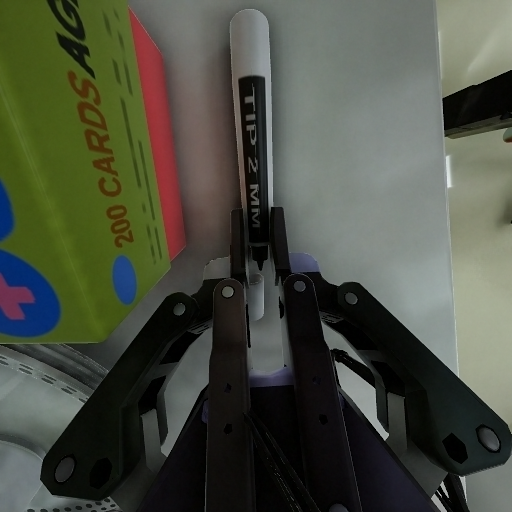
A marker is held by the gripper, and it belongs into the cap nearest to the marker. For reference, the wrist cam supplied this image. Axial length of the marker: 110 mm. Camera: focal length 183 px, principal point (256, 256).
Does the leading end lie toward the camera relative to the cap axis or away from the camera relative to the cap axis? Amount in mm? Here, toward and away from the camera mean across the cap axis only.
Away, 2 mm
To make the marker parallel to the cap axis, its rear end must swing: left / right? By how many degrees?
Right, 0.8 deg
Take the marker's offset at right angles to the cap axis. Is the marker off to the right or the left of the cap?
It's off to the right.
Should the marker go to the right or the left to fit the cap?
It should go to the left.
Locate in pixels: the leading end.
(260, 269)
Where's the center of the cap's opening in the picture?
(250, 278)
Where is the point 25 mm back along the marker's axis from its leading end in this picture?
(258, 230)
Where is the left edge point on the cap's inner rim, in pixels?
(241, 278)
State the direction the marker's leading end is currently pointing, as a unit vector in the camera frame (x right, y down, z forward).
[0.05, 0.93, 0.37]
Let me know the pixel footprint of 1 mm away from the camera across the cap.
0.8
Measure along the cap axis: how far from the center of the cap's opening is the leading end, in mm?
4 mm
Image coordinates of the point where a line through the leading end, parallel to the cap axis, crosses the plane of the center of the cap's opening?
(260, 276)
